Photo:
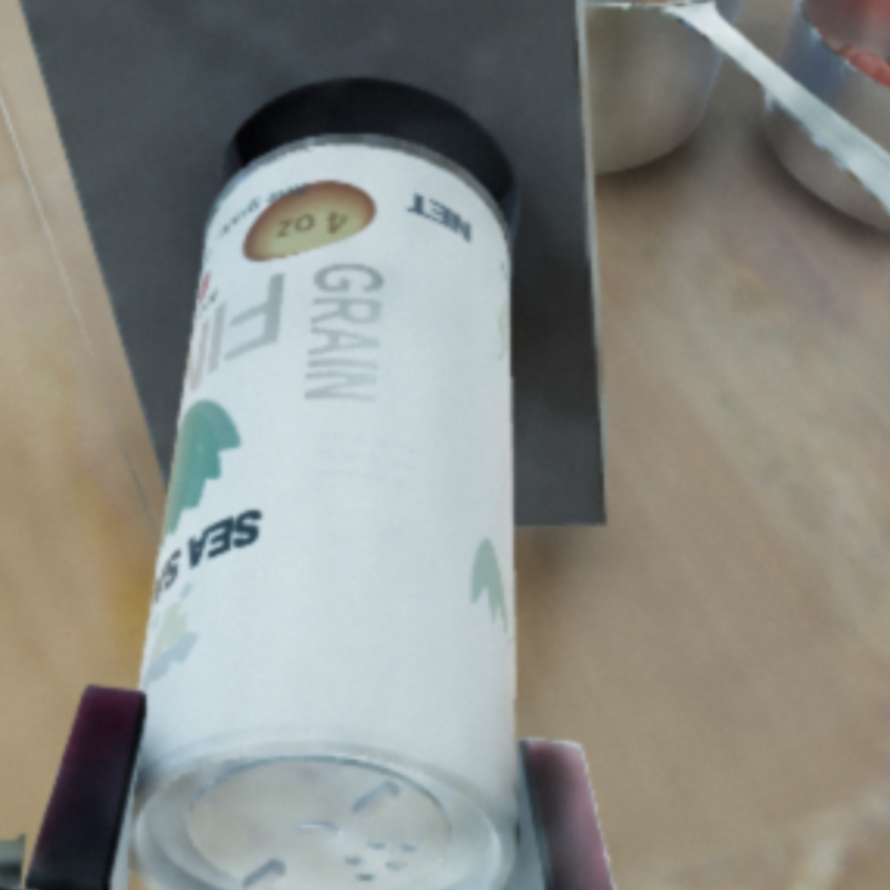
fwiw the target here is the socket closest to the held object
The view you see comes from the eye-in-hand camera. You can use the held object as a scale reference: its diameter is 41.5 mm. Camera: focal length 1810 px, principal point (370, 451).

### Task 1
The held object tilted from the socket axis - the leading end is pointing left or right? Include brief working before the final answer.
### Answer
Leading end at (357, 253)
50 mm back along its center line: (338, 541)
If it were straight, that would be at (316, 525)
The difference has a component of 23.9 px right
At about 8.62 px/mm, that's 23.9 / 8.62 = 2.8 mm
Its rear end leans asin(2.8 / 50) = 3° that way, so its leading end points left
Final answer: left
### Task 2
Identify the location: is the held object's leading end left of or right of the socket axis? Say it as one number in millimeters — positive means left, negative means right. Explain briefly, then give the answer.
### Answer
Leading end at (357, 253), socket at (366, 207)
Gap along the axis ≈ 11.1 mm
Pushed straight in, it lands at (365, 203)
Its miss has a component of 2.2 px left
Scale that way ≈ 7.18 px/mm
Offset = 2.2 / 7.18 = 0.3 mm
Final answer: 0.3
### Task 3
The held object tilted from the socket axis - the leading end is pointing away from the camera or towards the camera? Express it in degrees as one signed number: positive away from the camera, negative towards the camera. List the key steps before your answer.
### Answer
Leading end at (357, 253)
50 mm back along its center line: (338, 541)
If it were straight, that would be at (316, 525)
The difference has a component of 13.1 px away from the camera
At about 5.77 px/mm, that's 13.1 / 5.77 = 2.3 mm
Its rear end leans asin(2.3 / 50) = 3° that way, so its leading end points towards the camera
Final answer: -3
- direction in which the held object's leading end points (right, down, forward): [0.04, -0.74, 0.67]
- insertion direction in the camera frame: [0.09, -0.70, 0.70]
